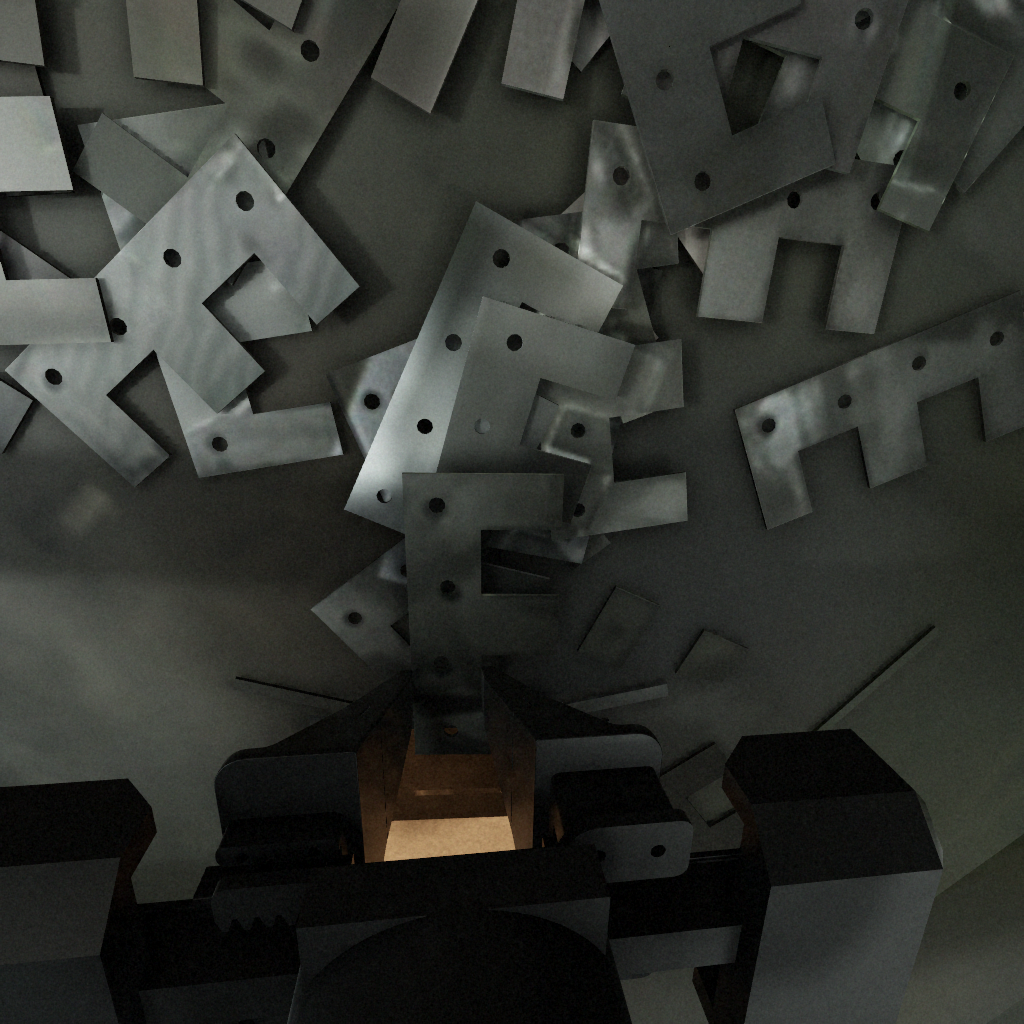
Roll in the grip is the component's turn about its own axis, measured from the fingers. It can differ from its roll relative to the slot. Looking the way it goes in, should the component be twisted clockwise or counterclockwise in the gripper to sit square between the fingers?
It should be twisted counterclockwise in the gripper.
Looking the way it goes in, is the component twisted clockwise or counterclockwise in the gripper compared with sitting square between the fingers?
It's twisted clockwise in the gripper.
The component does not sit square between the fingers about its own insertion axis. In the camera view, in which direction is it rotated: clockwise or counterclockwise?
Clockwise
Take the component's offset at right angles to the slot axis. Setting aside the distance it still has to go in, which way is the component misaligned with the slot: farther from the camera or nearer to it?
Farther
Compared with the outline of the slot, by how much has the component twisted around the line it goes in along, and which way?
Clockwise, 3°.
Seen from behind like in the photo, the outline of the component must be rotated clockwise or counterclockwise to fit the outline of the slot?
counterclockwise
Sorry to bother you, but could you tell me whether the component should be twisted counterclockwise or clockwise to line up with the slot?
Counterclockwise
